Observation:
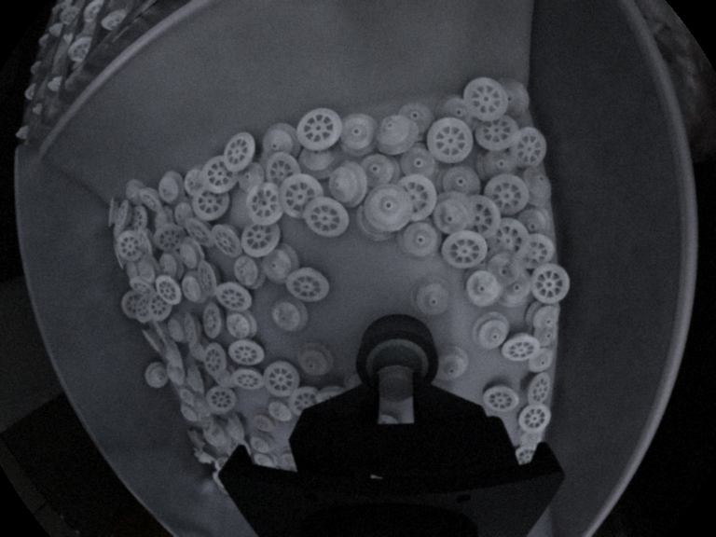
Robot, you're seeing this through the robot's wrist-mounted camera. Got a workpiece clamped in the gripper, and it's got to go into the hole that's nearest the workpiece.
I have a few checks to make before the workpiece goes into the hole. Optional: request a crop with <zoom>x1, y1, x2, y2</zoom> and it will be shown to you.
<zoom>350, 320, 450, 420</zoom>
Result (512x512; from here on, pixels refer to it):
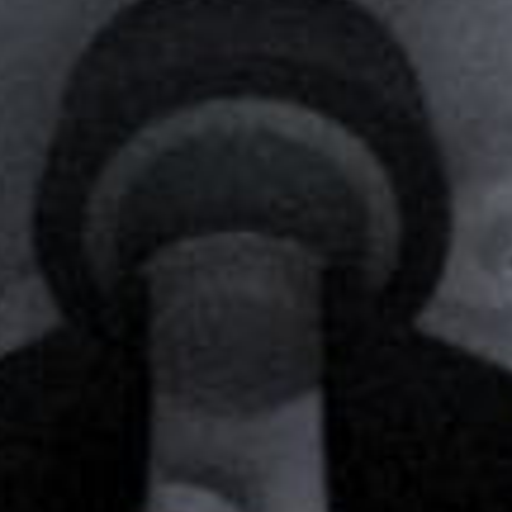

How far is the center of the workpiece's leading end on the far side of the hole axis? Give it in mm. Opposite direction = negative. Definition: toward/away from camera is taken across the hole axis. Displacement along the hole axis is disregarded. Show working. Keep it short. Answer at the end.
Leading end at (236, 316), hole at (242, 239)
Gap along the axis ≈ 7.0 mm
Pushed straight in, it lands at (237, 285)
Its miss has a component of 46.4 px further from the camera
Scale that way ≈ 6.75 px/mm
Offset = 46.4 / 6.75 = 6.9 mm
Answer: 6.9

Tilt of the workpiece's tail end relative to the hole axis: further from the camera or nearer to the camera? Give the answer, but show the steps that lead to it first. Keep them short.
If it were straight, the workpiece would be seen about 34° from end-on
It's seen about 42° from end-on
Its tail end leans 42 - 34 = 8° further from the camera, so its leading end points nearer to the camera
Answer: further
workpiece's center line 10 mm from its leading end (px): (235, 373)
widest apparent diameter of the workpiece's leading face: 237 px
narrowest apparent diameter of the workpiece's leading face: 172 px
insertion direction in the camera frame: [0.13, -0.20, 0.97]
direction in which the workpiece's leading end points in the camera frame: [0.12, -0.32, 0.94]
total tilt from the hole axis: 8°
